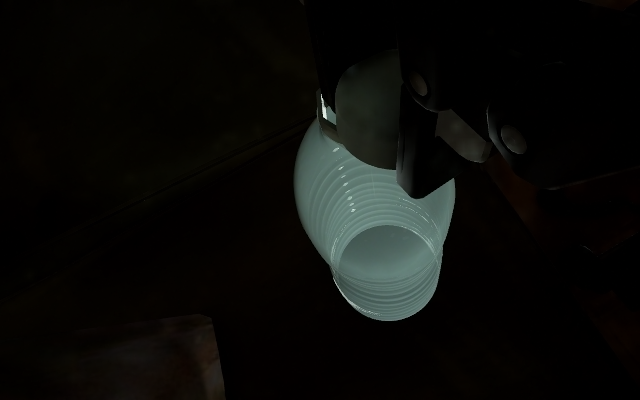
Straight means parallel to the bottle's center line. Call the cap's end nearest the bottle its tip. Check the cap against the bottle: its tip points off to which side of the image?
Left
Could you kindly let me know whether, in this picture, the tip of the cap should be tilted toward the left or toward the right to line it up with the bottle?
The tip should be tilted toward the right.
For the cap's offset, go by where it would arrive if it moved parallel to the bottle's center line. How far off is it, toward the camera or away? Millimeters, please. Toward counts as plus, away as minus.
+13 mm
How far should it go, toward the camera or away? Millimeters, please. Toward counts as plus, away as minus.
-13 mm
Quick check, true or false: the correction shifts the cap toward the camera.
False
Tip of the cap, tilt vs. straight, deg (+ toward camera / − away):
6°
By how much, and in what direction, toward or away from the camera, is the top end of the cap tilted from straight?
6° away from the camera
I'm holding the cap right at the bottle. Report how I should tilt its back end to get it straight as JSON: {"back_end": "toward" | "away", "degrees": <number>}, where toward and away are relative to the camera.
{"back_end": "toward", "degrees": 6}
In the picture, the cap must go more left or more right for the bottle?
More left
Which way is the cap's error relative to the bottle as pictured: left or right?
Right
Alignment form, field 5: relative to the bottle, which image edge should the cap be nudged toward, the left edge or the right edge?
Left edge
